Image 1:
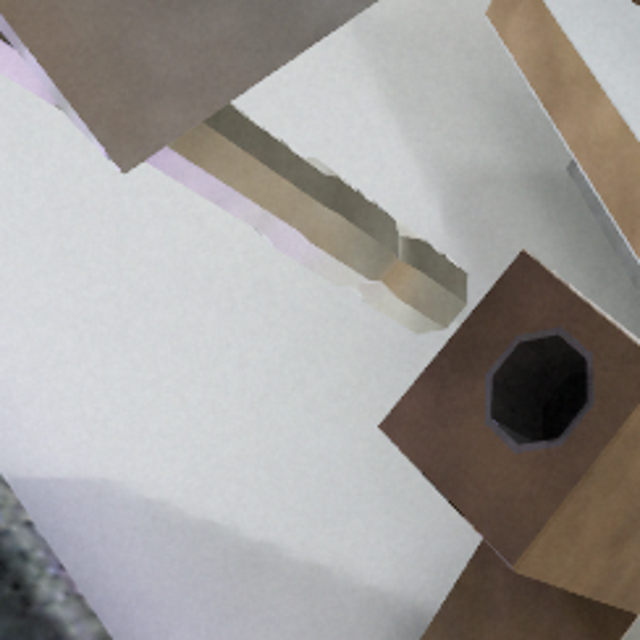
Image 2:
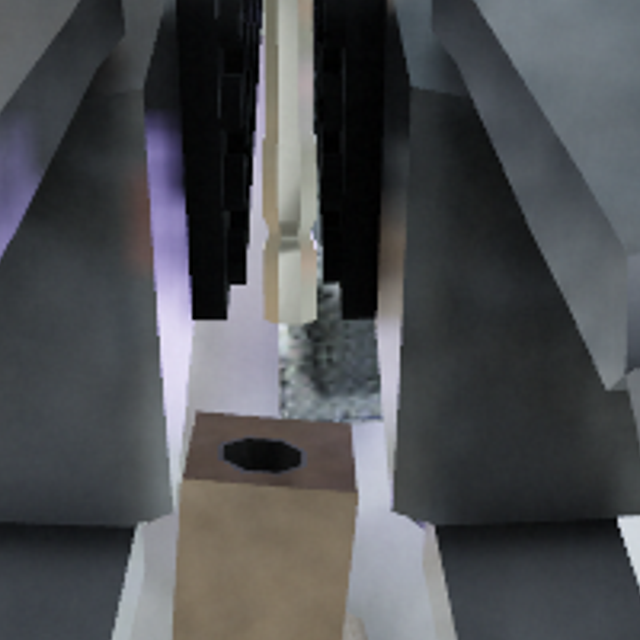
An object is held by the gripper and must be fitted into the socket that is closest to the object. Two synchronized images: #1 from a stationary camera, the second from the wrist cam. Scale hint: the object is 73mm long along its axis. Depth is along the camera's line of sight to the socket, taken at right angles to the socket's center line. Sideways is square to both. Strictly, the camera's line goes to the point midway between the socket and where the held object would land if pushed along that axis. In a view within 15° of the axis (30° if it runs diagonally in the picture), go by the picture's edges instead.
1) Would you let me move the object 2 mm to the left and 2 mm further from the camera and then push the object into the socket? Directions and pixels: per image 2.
No. Tilt the object's tail end 5 deg to the right, pivoting on its leading end. Then make that move, and guide it straight in.
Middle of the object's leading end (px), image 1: (432,294)
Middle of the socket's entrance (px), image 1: (538,388)
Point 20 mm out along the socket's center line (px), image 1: (420,316)
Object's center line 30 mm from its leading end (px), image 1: (203,140)
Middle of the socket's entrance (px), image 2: (262,455)
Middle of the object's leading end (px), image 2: (290,316)
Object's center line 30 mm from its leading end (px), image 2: (288,51)
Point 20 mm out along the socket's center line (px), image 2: (276,295)
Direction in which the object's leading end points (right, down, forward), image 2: [0.01, 0.99, 0.17]
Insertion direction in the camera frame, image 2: [-0.09, 0.99, 0.15]
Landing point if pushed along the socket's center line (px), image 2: (277,461)
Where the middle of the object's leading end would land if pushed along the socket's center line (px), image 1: (537,362)
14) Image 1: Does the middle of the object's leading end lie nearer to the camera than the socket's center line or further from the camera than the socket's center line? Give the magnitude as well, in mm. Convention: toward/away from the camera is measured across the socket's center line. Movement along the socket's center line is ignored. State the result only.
Further, 2 mm
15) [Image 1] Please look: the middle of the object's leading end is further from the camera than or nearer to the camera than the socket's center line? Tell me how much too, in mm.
Further, 2 mm
